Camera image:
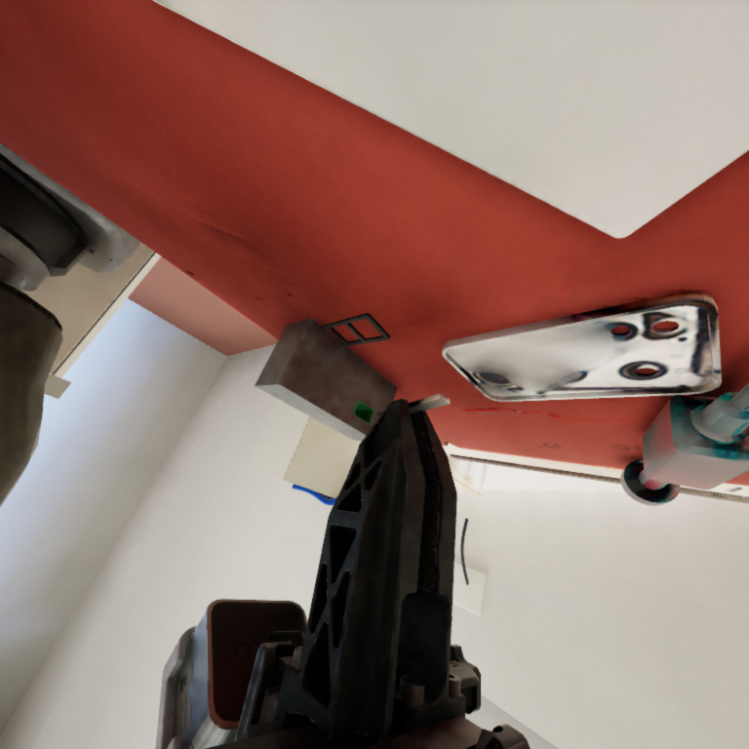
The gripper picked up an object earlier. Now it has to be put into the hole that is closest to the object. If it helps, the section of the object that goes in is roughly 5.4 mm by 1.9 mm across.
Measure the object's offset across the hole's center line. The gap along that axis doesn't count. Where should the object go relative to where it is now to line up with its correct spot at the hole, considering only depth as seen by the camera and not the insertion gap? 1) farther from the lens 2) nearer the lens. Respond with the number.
1
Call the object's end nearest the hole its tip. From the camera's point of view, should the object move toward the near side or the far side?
Toward the far side.
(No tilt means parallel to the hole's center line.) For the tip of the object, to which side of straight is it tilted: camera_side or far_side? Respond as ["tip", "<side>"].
["tip", "far_side"]
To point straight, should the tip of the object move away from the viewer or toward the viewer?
toward
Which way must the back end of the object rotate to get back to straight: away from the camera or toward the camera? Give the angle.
Away from the camera, 3.2°
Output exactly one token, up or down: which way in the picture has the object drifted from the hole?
down
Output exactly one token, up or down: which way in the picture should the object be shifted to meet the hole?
up
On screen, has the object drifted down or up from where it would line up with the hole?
Down
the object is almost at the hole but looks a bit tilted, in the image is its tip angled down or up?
its tip is angled down.
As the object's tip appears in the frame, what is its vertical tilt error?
Tip tilted down
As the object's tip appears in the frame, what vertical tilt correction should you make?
Tip tilted up
